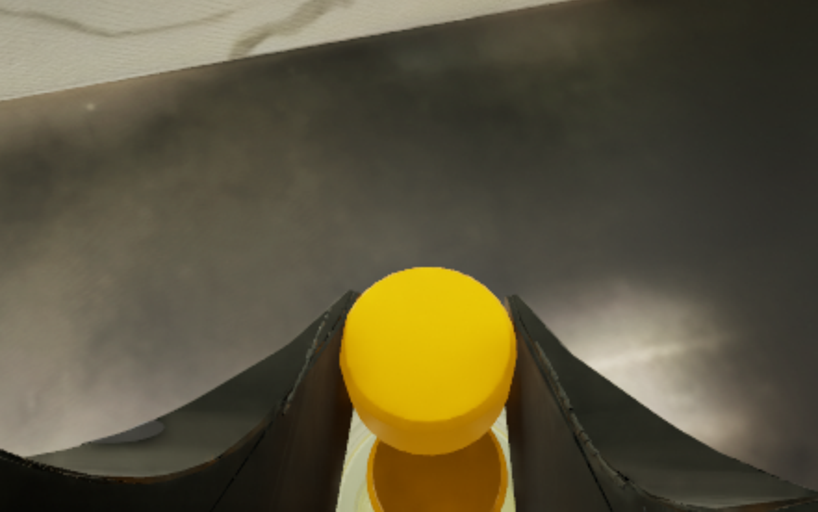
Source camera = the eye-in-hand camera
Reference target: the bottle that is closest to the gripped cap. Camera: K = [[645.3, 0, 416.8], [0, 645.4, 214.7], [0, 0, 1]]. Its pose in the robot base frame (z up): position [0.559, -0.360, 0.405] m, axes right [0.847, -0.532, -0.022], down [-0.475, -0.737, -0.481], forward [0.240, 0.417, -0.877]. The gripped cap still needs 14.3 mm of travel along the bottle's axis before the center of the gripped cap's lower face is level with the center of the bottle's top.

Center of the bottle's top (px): (437, 469)
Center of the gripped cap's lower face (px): (428, 372)
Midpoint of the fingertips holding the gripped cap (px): (431, 287)
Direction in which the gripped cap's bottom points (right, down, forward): [0.03, 0.58, 0.82]
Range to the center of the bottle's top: 14.5 cm
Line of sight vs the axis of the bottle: 7.3°
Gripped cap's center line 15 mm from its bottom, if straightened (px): (428, 350)
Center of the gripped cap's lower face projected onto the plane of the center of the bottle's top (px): (429, 389)

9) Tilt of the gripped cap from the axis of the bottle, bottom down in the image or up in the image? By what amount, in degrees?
Down, 6.5°

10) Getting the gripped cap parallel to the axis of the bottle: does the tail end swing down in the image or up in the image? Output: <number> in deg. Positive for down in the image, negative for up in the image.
6.5

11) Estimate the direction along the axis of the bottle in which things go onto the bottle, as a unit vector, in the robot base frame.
[0.00, 0.00, -1.00]

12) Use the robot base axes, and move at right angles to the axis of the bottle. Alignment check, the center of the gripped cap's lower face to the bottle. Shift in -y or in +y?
-y

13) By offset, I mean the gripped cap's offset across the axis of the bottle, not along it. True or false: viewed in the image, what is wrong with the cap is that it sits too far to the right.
False

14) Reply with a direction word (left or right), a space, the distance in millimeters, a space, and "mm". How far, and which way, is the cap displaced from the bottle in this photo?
left 2 mm

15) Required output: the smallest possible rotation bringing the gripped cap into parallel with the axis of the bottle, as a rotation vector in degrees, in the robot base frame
[6, -3, 0]

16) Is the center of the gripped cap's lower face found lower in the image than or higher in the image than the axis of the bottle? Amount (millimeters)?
Higher, 17 mm

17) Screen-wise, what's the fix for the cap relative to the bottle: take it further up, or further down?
Take it further down on the screen.

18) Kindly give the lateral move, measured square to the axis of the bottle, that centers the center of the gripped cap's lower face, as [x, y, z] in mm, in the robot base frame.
[-7.5, -14.8, 0.0]
